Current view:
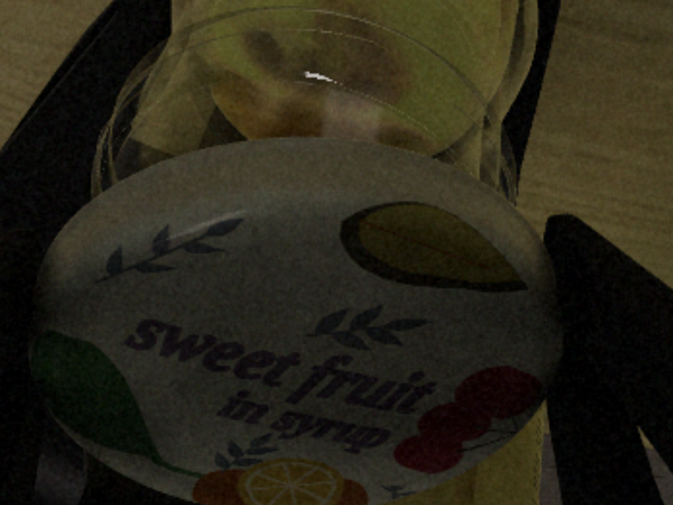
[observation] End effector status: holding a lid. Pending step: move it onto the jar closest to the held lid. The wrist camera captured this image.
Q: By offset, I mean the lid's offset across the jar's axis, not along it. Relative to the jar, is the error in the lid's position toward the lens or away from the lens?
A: Toward the lens
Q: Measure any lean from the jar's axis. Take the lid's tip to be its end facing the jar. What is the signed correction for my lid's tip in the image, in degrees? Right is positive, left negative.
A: 12°
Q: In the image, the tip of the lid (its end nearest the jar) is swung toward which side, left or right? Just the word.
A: left
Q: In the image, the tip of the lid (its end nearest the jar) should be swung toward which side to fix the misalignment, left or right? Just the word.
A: right
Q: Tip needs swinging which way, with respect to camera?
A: Toward the camera.
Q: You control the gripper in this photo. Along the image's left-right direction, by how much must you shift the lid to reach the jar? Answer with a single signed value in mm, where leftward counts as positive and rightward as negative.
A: +3.5 mm
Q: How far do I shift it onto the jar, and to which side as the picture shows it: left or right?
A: 3.5 mm to the left
